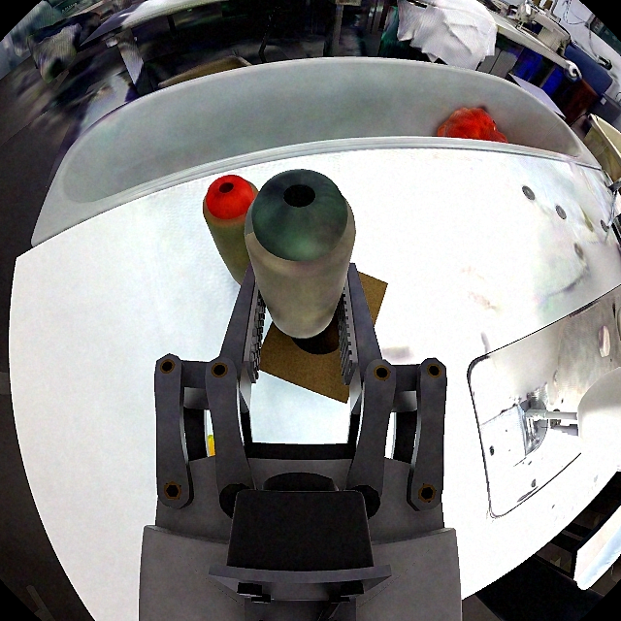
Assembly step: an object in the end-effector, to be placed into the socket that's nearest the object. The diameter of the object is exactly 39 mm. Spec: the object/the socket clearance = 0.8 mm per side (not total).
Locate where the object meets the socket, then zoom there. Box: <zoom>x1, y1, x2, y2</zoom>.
<zoom>140, 150, 390, 400</zoom>
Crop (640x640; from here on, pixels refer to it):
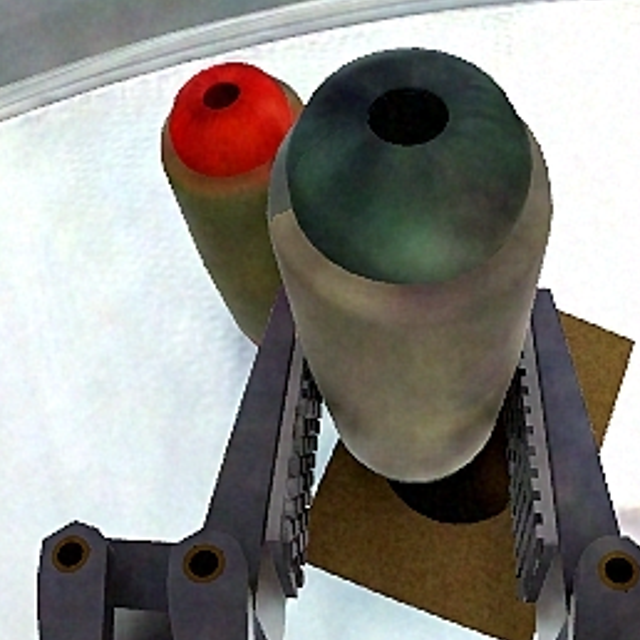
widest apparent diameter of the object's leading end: 153 px
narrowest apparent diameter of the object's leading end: 147 px
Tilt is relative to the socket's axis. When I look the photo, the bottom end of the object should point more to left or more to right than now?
left
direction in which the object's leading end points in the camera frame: [-0.02, 0.24, 0.97]
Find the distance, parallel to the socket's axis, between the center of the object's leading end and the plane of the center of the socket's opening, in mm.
Hard to tell from nearly end-on: about 0 to 9 mm. A side view would help.
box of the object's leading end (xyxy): [339, 335, 490, 483]
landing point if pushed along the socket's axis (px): (414, 413)
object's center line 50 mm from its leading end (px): (413, 337)
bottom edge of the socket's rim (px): (460, 524)
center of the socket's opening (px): (459, 442)
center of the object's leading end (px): (415, 407)
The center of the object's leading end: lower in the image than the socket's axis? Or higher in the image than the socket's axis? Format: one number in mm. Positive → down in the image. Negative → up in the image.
-7.4
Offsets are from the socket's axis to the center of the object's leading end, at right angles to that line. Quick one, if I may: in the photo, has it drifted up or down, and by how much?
Up, 7.4 mm
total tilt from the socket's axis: 1.6°
